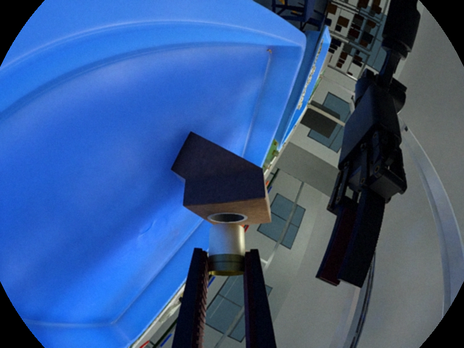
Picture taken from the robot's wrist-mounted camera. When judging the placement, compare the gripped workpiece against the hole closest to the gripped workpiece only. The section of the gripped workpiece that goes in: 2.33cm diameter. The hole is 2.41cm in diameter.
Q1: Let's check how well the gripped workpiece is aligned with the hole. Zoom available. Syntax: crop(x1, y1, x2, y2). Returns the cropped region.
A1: crop(180, 200, 280, 300)
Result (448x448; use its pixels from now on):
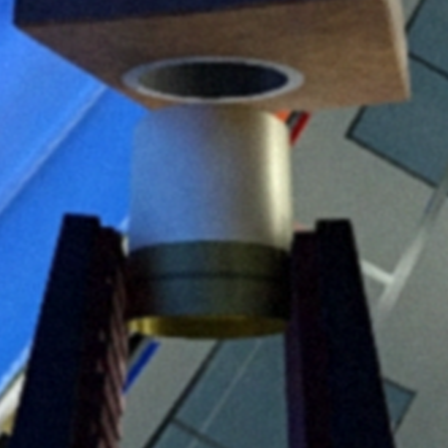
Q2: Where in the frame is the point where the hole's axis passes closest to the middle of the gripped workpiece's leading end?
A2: (213, 139)
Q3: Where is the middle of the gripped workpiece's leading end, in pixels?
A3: (210, 132)
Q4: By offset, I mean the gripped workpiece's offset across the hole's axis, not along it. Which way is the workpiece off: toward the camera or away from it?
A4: Toward the camera, 6 mm.
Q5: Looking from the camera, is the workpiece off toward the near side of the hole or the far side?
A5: Near side
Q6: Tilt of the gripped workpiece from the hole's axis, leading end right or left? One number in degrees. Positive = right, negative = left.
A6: 0.4
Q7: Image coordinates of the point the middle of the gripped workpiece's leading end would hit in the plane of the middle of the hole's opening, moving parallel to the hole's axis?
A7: (210, 72)
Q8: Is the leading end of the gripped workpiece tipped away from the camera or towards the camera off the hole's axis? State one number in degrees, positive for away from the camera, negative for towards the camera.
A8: 12.2
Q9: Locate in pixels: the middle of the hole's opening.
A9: (213, 82)
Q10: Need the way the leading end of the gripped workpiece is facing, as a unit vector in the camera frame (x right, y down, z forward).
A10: [-0.01, -0.75, 0.66]
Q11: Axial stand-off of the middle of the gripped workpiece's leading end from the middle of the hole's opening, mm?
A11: 10 mm
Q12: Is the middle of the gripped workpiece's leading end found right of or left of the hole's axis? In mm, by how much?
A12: 0 mm
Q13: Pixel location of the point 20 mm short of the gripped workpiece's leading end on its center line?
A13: (210, 260)
